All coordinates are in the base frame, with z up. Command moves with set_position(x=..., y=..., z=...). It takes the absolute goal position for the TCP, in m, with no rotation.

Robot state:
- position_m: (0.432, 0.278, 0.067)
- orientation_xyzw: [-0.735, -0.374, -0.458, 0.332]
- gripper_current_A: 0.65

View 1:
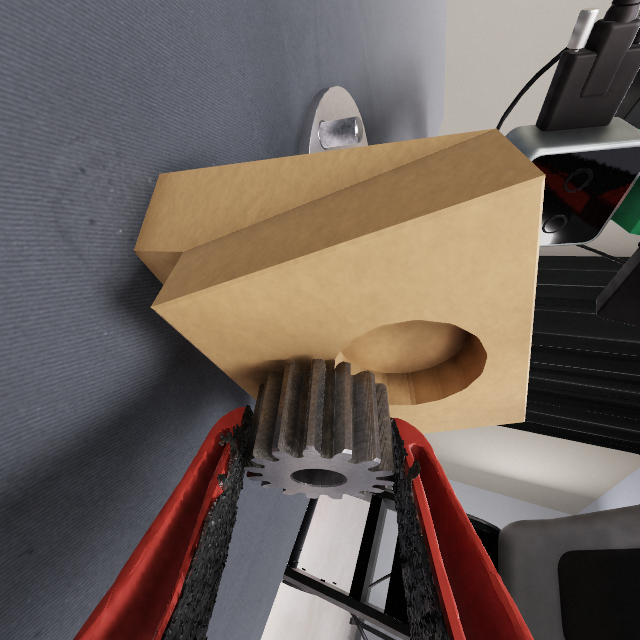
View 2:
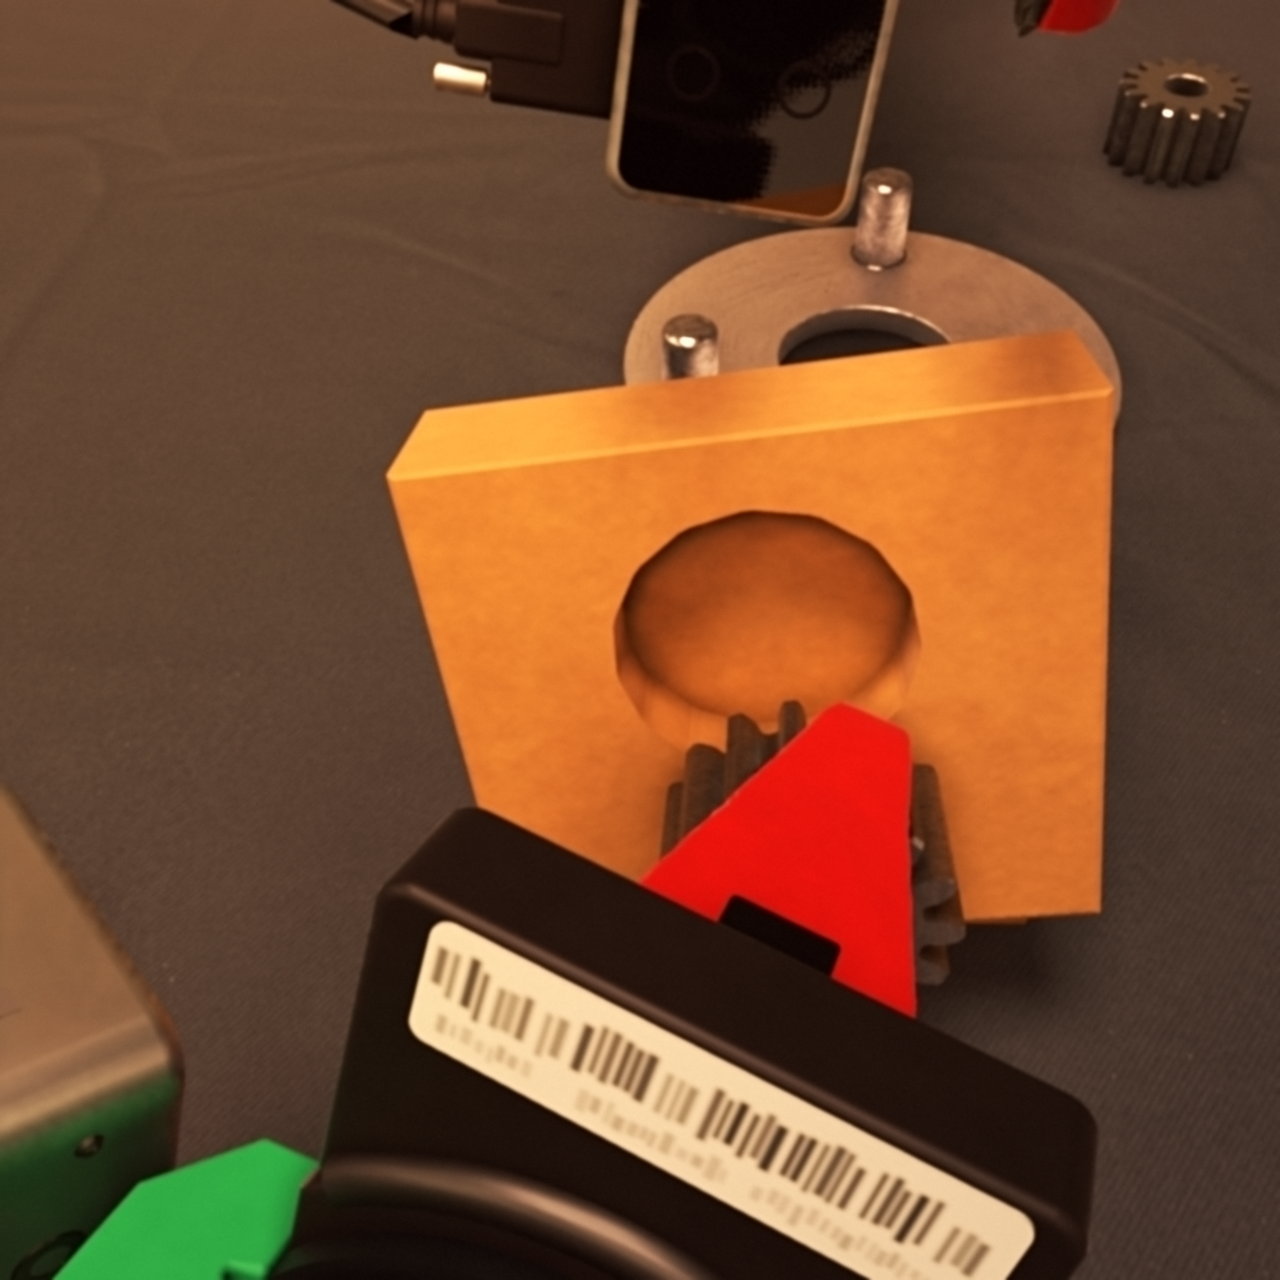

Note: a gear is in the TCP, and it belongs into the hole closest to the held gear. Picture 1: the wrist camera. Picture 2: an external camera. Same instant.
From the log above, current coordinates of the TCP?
(0.432, 0.278, 0.067)
